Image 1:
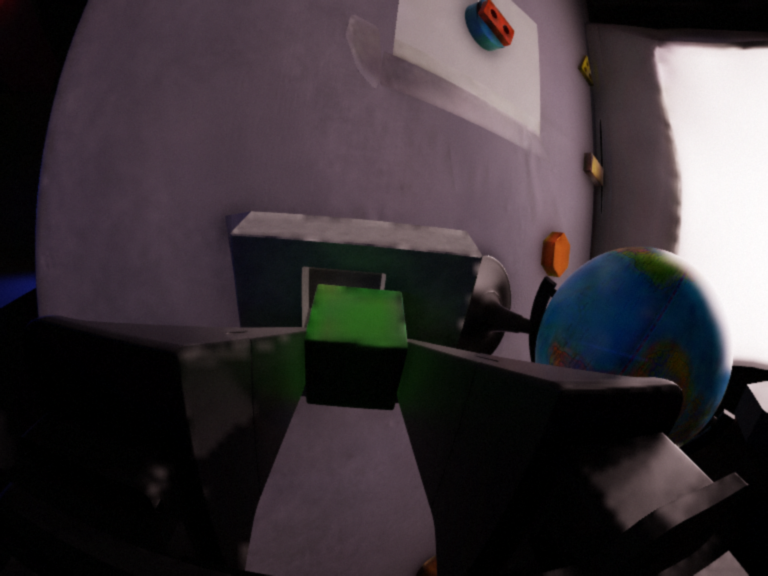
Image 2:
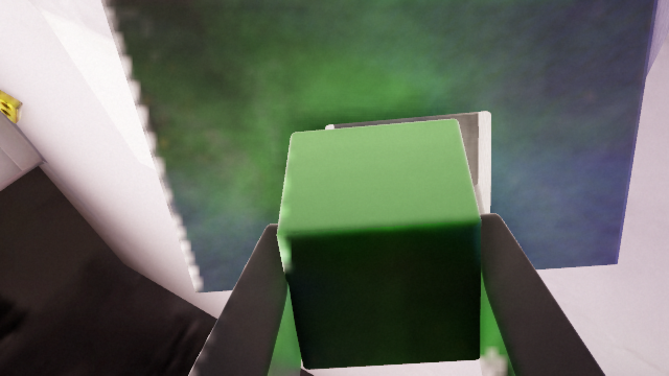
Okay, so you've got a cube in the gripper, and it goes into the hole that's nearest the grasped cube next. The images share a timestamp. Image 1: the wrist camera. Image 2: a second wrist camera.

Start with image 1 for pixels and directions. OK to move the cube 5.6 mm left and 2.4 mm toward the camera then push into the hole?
Not yet. Tilt the cube's back end 2 degrees toward the camera, pivoting on its leading end. Then make that move, and push it straight in.
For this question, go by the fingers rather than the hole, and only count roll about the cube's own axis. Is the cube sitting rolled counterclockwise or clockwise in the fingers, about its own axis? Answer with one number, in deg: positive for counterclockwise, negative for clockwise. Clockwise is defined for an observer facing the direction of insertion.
2
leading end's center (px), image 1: (356, 320)
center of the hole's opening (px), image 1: (341, 305)
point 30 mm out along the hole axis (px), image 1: (334, 365)
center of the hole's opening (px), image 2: (411, 184)
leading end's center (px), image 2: (379, 191)
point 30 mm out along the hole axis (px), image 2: (423, 308)
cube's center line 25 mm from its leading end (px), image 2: (384, 292)
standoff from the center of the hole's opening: 4.6 mm
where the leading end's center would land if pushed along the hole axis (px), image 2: (379, 175)
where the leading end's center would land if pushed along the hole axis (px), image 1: (356, 312)
